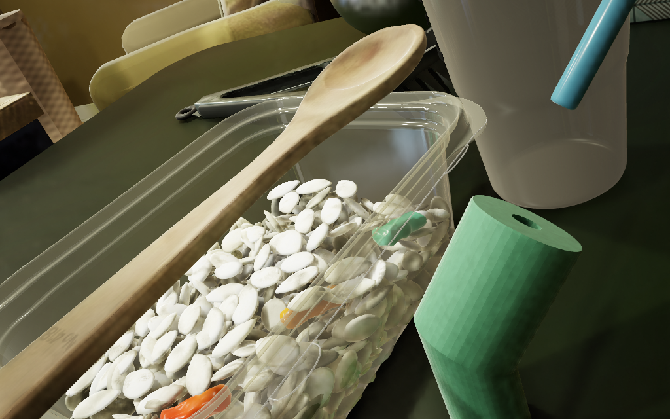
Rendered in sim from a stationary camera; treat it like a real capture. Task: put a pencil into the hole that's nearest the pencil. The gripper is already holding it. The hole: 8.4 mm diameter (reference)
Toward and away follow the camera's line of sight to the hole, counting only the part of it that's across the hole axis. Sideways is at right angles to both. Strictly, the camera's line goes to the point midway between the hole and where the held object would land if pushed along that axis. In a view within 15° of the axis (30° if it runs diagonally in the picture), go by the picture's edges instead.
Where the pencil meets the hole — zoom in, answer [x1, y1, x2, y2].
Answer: [310, 0, 650, 340]
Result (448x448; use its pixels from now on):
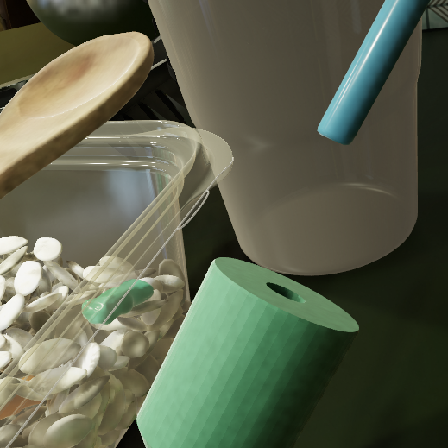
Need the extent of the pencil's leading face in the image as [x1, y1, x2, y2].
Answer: [314, 132, 349, 147]
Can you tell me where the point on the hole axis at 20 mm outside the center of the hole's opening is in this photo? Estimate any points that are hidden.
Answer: (333, 201)
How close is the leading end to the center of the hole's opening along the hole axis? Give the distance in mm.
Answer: 30.5 mm
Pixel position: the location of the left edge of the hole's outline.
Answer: (266, 283)
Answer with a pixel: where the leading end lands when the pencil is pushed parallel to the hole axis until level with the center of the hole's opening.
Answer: (258, 282)
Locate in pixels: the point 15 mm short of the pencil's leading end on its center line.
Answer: (373, 63)
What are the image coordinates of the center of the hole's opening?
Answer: (285, 292)
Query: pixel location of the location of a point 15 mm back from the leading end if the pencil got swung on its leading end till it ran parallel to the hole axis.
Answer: (371, 62)
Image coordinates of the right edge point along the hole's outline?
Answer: (305, 302)
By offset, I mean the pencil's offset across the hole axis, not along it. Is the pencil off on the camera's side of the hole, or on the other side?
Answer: the camera's side
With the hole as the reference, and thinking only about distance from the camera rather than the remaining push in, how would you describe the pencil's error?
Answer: Closer to the camera than the target
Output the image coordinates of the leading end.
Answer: (331, 140)
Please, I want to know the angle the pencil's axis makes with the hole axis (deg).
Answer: 2
